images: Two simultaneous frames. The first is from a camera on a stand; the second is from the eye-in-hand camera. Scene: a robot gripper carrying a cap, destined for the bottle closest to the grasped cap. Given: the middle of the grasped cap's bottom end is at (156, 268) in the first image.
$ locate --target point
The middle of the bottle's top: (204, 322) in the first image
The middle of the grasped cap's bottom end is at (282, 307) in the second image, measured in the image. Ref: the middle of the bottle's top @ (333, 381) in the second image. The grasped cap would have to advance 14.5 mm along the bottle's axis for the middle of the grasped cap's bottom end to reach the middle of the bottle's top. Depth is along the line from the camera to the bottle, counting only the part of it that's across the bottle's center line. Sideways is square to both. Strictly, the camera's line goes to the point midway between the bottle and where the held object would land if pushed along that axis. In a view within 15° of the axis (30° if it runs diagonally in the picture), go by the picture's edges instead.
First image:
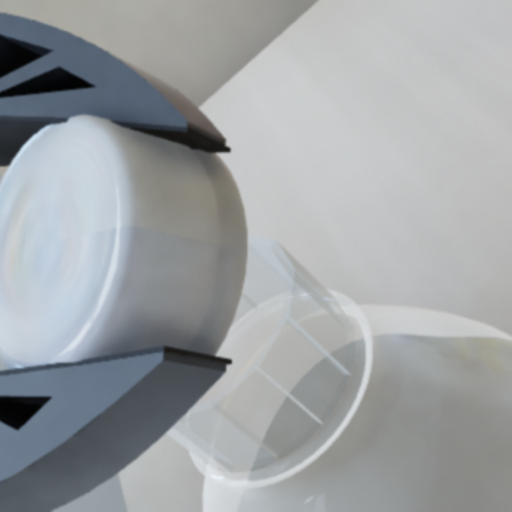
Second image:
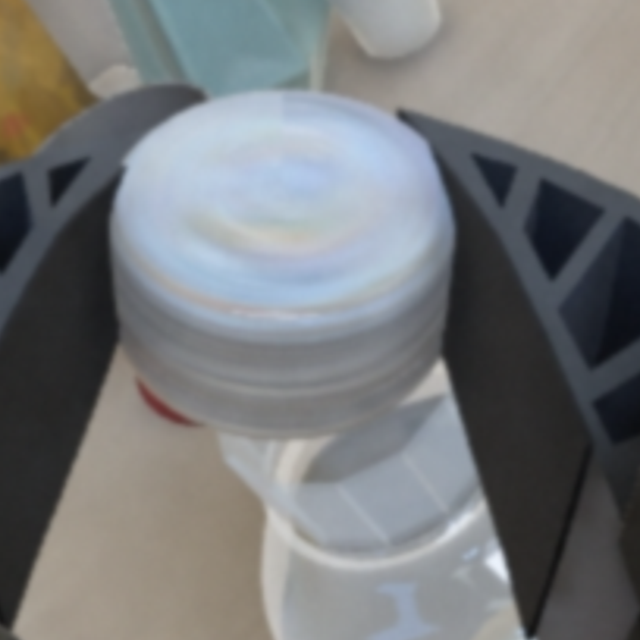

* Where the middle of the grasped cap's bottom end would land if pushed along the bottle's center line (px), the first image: (214, 319)
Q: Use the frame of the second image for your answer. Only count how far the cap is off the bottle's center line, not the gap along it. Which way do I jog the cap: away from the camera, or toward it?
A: toward
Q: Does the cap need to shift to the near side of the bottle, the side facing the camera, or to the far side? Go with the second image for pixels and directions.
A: near
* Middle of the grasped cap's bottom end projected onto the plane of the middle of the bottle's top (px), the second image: (329, 371)
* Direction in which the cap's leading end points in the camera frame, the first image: [0.76, 0.20, 0.62]
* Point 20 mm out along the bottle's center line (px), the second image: (267, 289)
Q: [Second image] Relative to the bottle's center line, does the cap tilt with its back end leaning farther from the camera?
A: No
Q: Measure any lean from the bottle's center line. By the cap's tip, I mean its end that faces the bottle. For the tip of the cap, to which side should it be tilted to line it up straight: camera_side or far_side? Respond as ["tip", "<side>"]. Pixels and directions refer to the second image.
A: ["tip", "camera_side"]
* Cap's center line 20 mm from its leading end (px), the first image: (48, 244)
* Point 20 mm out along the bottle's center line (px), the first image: (122, 251)
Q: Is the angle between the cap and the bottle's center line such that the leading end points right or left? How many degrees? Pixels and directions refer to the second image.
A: Left, 21°
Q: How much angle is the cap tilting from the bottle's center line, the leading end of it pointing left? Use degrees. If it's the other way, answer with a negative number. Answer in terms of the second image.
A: +21
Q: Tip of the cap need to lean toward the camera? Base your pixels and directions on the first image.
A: Yes
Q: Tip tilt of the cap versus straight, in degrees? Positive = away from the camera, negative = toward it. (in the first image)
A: +12°
